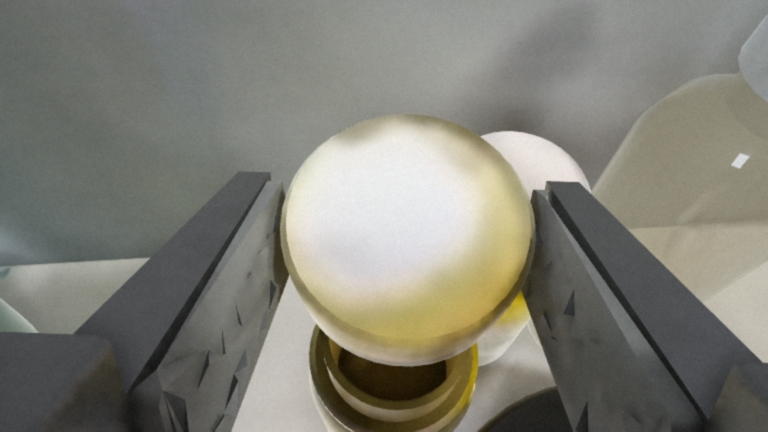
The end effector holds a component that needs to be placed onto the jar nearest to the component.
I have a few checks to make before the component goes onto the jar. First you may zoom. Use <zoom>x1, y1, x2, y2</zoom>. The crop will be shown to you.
<zoom>220, 72, 580, 432</zoom>
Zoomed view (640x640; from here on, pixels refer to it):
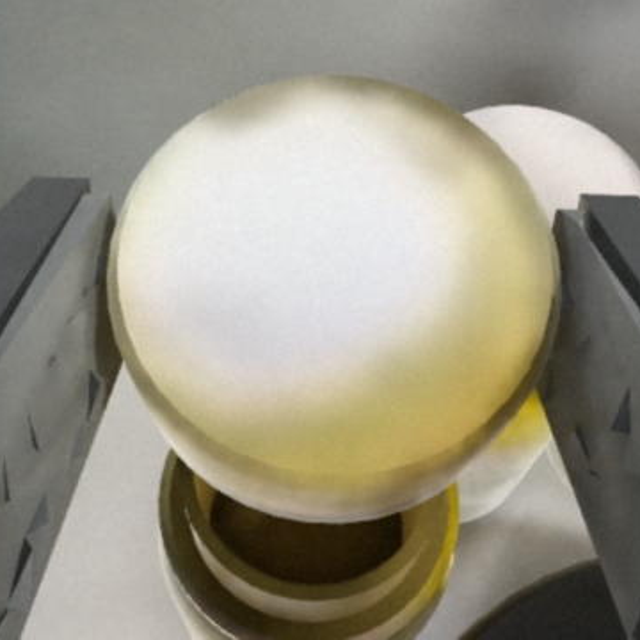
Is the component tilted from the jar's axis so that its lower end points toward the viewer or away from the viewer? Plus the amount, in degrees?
8° away
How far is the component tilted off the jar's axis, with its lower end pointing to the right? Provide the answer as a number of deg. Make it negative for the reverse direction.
0
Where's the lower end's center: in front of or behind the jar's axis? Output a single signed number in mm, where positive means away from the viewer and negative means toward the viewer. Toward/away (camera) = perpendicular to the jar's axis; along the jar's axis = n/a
5
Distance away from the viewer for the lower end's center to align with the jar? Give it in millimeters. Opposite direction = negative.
-5
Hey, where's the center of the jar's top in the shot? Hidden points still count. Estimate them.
(312, 460)
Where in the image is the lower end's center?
(327, 325)
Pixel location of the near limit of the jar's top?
(297, 601)
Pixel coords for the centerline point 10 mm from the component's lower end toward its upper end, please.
(331, 279)
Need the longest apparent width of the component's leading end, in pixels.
387
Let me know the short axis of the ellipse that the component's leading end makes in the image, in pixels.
365
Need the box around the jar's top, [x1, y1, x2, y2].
[179, 340, 446, 599]
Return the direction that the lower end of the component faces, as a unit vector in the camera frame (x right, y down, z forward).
[0.00, 0.40, 0.92]
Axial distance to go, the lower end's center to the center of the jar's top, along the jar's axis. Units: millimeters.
19 mm
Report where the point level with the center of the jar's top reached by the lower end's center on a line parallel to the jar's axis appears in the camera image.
(317, 413)
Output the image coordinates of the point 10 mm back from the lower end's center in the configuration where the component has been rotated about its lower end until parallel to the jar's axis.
(333, 261)
